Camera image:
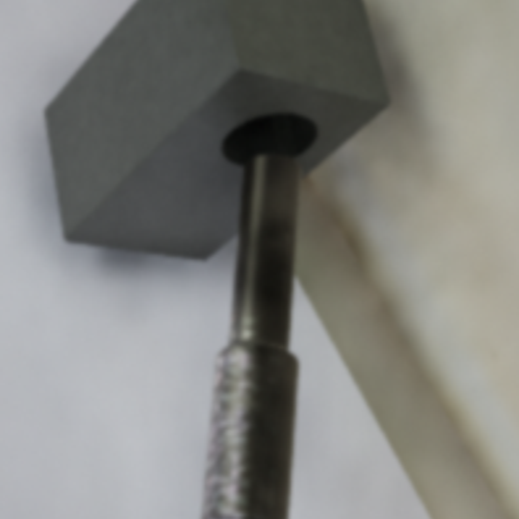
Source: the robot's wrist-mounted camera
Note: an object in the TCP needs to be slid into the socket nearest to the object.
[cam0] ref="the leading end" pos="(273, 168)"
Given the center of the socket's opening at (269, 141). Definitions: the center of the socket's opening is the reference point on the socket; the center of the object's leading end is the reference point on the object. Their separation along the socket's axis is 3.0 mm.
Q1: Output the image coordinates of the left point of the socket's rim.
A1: (221, 152)
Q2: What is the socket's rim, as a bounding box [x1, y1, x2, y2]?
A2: [221, 113, 317, 167]
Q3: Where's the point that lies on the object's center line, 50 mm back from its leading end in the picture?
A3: (245, 502)
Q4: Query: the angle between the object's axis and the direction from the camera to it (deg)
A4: 59°
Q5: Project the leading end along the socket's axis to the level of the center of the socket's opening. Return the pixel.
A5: (269, 151)
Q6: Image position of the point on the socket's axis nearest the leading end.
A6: (273, 158)
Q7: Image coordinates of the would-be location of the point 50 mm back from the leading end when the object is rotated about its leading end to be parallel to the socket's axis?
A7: (348, 497)
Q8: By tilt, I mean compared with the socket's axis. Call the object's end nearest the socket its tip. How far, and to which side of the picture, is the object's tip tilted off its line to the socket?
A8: 15° to the right
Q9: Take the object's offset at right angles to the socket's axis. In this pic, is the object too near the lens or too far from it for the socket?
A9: Too far
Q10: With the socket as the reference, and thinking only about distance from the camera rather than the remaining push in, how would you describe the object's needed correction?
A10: Closer to the camera
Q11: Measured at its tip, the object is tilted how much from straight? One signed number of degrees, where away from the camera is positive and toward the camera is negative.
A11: +3°
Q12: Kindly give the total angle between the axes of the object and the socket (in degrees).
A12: 15°
